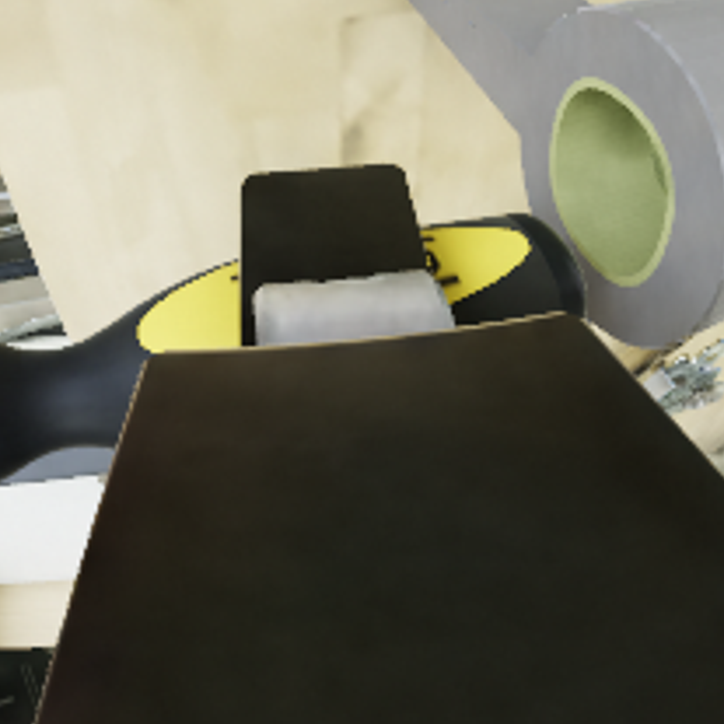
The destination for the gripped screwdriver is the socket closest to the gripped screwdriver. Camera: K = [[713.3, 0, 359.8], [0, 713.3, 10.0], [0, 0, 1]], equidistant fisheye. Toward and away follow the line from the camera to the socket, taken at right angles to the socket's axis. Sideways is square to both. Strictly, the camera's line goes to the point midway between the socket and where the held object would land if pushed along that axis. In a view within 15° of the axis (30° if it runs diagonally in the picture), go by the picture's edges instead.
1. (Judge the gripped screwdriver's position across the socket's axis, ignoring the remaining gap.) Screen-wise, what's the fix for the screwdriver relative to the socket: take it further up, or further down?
Take it further up on the screen.
